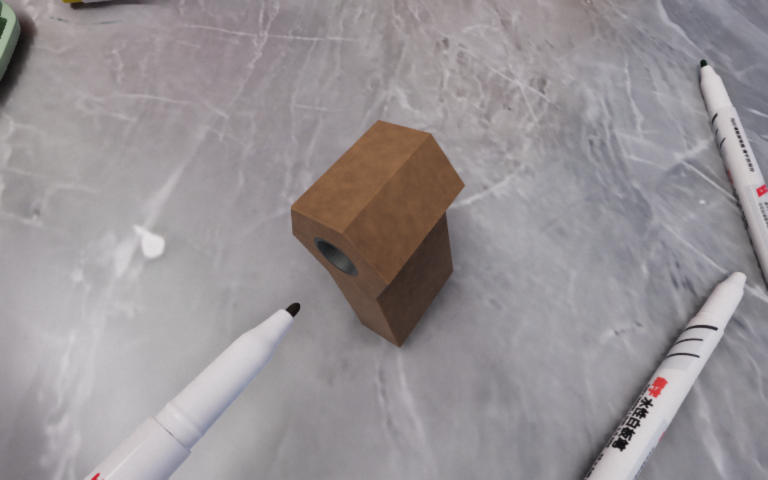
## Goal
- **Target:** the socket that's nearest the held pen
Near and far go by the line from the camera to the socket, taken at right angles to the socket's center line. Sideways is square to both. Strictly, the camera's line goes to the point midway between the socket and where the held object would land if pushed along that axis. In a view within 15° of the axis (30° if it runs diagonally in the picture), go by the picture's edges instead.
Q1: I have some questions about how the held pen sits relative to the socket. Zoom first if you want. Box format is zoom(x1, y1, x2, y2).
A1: zoom(220, 200, 470, 450)
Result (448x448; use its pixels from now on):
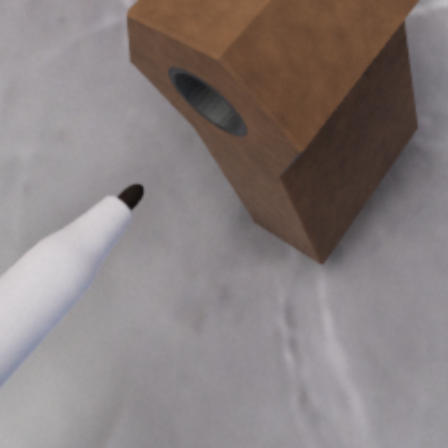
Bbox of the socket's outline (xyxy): [174, 72, 240, 131]
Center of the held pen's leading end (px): [141, 185]
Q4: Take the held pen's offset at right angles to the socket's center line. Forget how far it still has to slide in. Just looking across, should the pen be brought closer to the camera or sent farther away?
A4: closer
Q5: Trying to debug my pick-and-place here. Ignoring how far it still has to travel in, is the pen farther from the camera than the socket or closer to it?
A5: Farther
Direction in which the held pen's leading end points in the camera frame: [0.55, -0.60, 0.58]
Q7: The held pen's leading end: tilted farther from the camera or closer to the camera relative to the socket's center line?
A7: Farther
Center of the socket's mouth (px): [207, 102]
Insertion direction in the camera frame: [0.59, -0.71, 0.39]
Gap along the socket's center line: 13.1 mm
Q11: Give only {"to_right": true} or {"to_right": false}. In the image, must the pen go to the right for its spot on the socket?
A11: {"to_right": false}
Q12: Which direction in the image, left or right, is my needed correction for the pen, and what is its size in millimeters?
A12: Left, 0.7 mm
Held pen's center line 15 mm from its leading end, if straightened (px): [56, 283]
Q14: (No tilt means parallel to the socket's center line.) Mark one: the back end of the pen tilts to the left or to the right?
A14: left
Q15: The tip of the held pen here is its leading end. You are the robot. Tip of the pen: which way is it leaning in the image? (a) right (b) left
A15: a
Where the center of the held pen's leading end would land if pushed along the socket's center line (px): [207, 110]
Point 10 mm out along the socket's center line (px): [156, 160]
